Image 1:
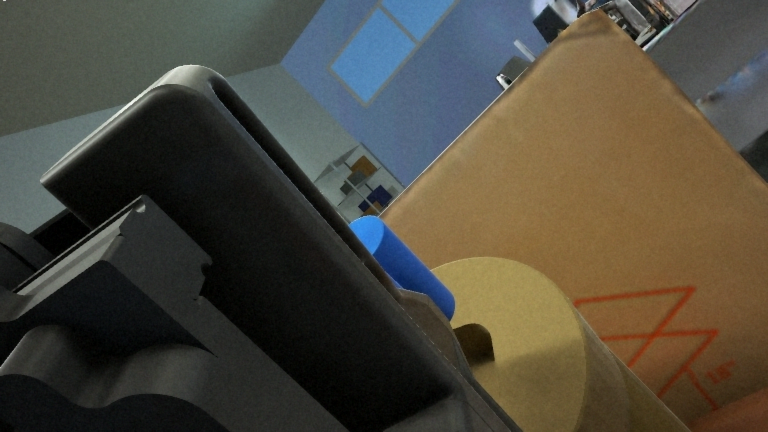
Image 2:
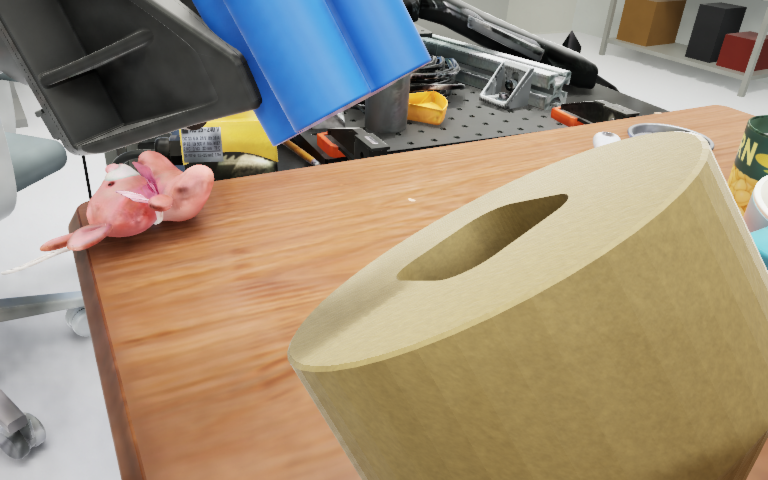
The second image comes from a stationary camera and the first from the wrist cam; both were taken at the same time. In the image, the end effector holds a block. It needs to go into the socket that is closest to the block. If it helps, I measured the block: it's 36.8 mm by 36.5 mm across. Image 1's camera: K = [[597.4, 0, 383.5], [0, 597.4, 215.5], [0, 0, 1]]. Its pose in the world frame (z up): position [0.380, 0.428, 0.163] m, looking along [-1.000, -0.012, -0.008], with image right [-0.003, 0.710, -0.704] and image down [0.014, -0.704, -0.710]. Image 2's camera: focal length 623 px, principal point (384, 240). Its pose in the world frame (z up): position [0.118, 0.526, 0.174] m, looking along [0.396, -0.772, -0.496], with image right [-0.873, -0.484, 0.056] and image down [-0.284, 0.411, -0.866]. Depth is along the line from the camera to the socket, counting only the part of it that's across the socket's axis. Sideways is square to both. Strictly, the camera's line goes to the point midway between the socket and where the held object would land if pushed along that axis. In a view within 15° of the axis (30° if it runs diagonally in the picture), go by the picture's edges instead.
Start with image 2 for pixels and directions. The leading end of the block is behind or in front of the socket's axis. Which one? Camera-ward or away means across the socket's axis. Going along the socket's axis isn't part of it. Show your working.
Image 2: leading end at (350, 105), socket at (477, 238)
Image 1: leading end at (408, 345), socket at (449, 376)
Let g be the gap along the axis, d the offset away from image 2's camera, and s the offset to the right in image 2
s ≈ -11.3 mm
In image 2 it looks 41.8 mm out along the axis: 0.98 g + 0.22 d + 0.01 s = 41.8
In image 1 it looks 0.3 mm across the axis (down is positive): 0.93 d + 0.37 s = 0.3
Solving: g = 41.7 mm, d = 4.8 mm
Final answer: Behind
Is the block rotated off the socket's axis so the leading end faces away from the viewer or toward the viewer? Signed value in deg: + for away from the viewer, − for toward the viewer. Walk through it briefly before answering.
Leading end at (350, 105)
20 mm back along its center line: (309, 27)
If it were straight, that would be at (307, 28)
The difference has a component of 0.7 px toward the viewer
At about 0.88 px/mm, that's 0.7 / 0.88 = 0.8 mm
Its back end leans asin(0.8 / 20) = 2° that way, so its leading end points away from the viewer
Final answer: +2
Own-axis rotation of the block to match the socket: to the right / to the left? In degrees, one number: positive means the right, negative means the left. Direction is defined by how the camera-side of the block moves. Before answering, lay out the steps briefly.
Across its leading end, its midline runs from (286, 139) to (408, 75)
Matched to the socket, that would run from (285, 139) to (409, 74)
So it's rolled about 2° to the right
Final answer: -2
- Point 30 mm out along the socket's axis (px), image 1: (405, 342)
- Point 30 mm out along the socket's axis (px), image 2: (416, 126)
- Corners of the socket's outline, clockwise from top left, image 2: (383, 280), (491, 207), (586, 188), (458, 280)
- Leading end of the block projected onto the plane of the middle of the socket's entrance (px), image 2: (434, 256)
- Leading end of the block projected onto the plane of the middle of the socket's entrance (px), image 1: (470, 394)
